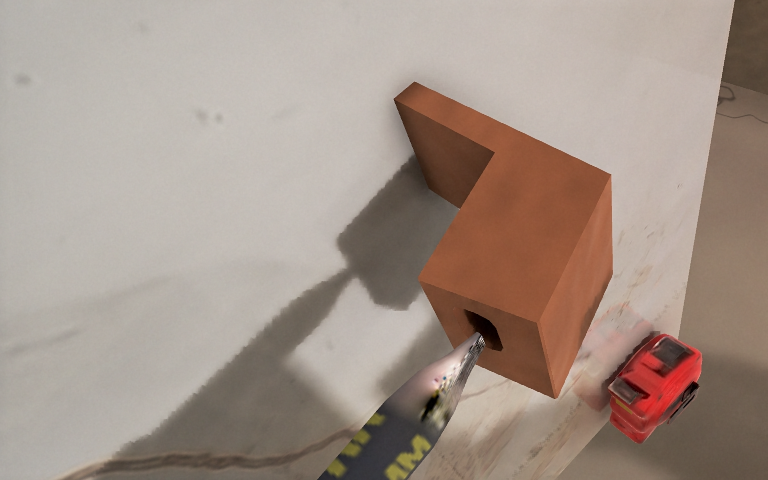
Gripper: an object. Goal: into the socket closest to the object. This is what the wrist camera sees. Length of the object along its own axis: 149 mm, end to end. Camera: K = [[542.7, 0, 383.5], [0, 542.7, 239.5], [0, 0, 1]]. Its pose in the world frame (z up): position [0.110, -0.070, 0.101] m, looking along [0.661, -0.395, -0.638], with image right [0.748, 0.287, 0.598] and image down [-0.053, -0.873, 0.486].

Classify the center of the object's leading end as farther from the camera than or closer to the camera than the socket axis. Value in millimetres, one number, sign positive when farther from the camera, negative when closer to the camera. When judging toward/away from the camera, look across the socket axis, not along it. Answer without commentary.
-8.5
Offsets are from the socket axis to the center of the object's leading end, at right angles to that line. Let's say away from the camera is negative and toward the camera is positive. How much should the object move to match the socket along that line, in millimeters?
-8.5 mm
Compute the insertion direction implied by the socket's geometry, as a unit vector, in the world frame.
[0.68, 0.67, -0.31]
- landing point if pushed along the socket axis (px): (491, 319)
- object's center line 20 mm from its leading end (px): (405, 429)
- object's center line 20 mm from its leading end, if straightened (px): (425, 443)
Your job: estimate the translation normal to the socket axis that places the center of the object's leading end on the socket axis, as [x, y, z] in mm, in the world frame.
[4.3, -6.2, -4.0]
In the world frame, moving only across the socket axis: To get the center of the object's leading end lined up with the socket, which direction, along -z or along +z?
-z
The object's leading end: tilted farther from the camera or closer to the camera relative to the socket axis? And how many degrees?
closer, 4°
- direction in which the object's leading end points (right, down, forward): [0.67, -0.69, 0.26]
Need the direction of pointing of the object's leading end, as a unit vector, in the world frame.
[0.71, 0.69, -0.10]
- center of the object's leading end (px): (481, 338)
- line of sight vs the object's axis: 76°
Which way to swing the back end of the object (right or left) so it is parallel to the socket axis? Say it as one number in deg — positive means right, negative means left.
11
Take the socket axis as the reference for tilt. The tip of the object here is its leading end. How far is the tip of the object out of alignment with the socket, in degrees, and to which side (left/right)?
11 degrees, right
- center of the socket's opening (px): (478, 329)
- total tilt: 12°
